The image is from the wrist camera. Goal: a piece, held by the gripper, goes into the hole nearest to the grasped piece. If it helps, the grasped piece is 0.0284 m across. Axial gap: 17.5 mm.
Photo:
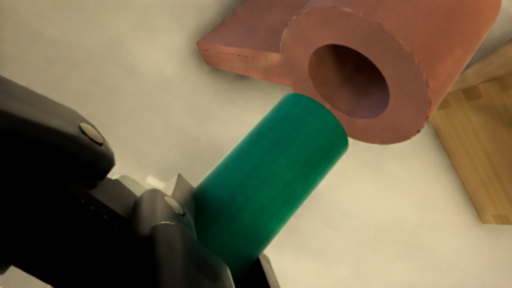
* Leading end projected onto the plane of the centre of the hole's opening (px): (341, 92)

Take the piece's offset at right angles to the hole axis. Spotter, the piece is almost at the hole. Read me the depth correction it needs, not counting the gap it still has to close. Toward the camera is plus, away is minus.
+5 mm
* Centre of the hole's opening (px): (346, 83)
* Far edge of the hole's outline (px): (328, 104)
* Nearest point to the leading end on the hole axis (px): (318, 116)

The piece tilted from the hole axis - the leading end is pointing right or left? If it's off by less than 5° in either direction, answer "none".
none
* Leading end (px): (314, 124)
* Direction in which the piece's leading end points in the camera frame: [0.65, -0.68, 0.33]
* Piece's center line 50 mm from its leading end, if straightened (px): (216, 237)

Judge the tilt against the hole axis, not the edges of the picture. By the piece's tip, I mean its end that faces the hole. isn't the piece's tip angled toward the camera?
yes

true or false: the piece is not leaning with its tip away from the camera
true
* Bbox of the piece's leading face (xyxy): [282, 91, 350, 154]
